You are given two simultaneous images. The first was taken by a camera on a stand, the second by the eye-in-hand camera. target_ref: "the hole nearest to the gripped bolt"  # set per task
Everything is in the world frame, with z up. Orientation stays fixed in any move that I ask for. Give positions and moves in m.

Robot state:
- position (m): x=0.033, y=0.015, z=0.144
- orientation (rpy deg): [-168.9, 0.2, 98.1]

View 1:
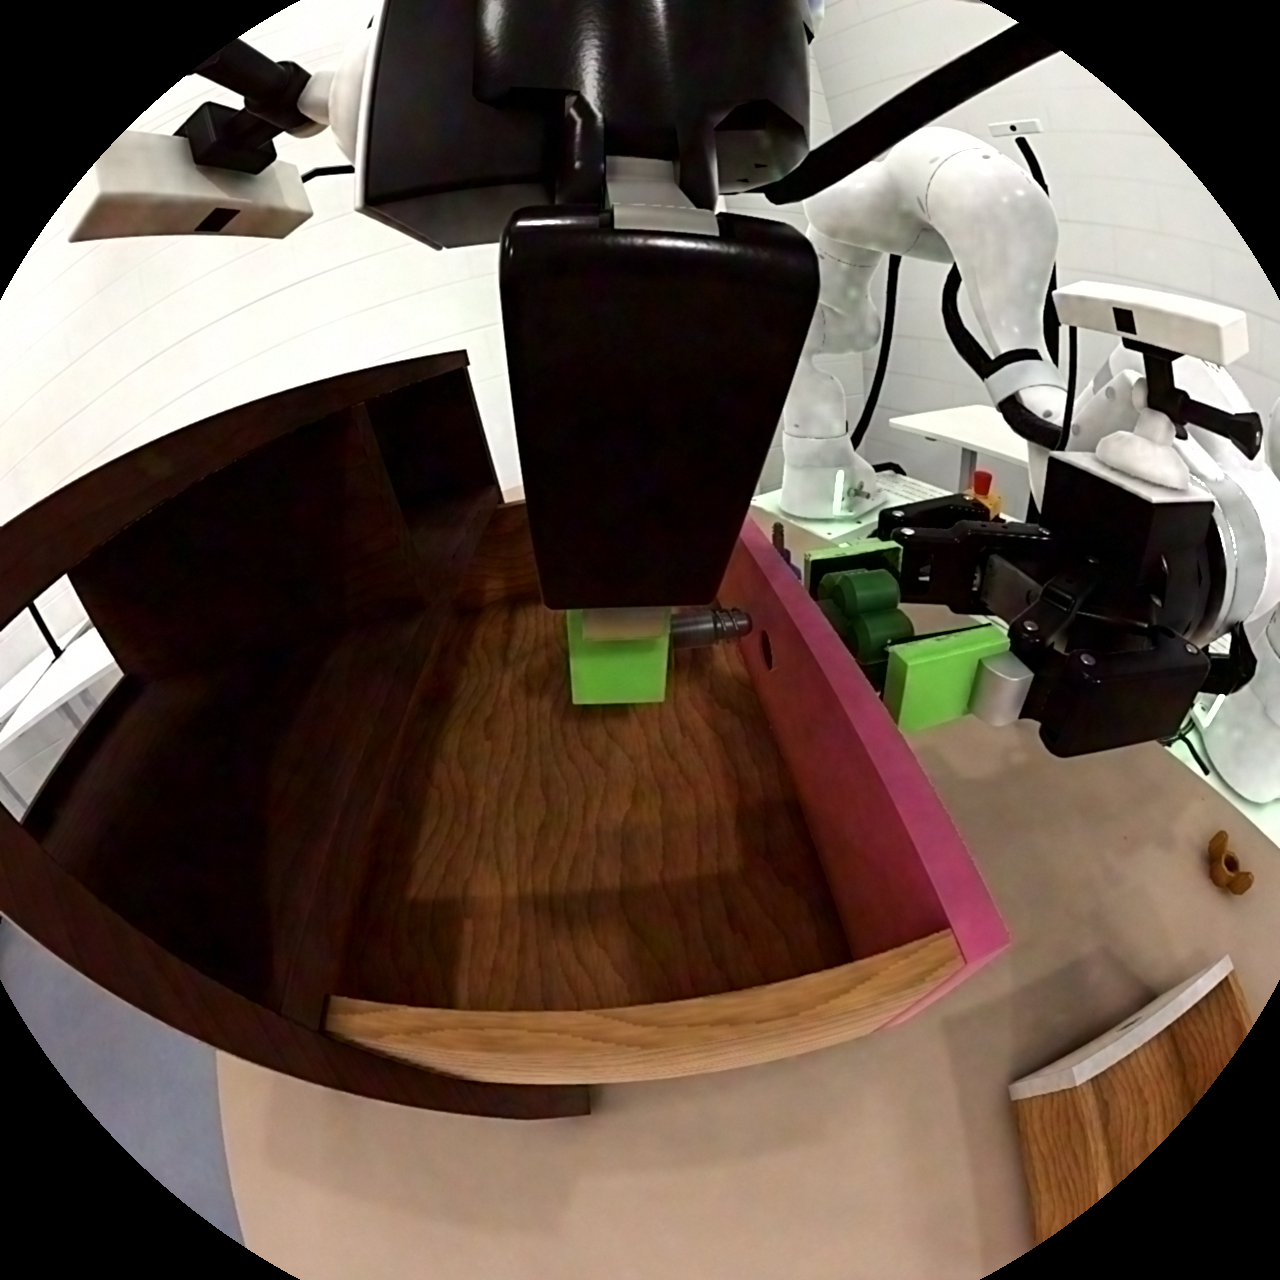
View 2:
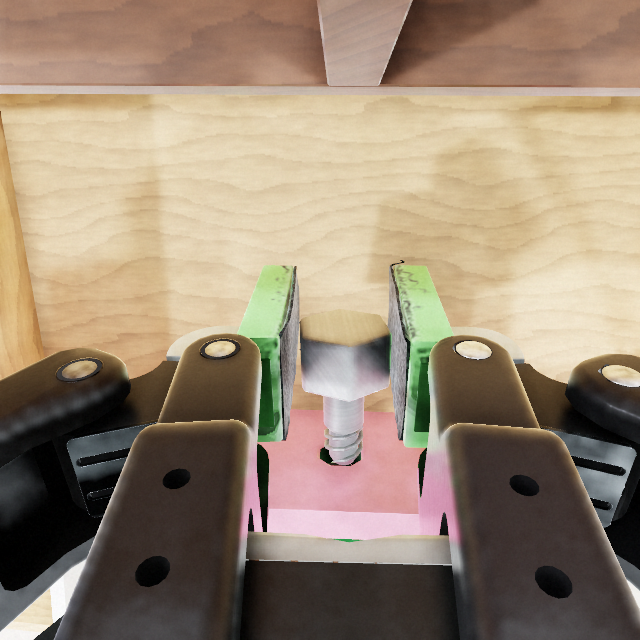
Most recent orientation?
[-168.9, 0.2, 98.1]
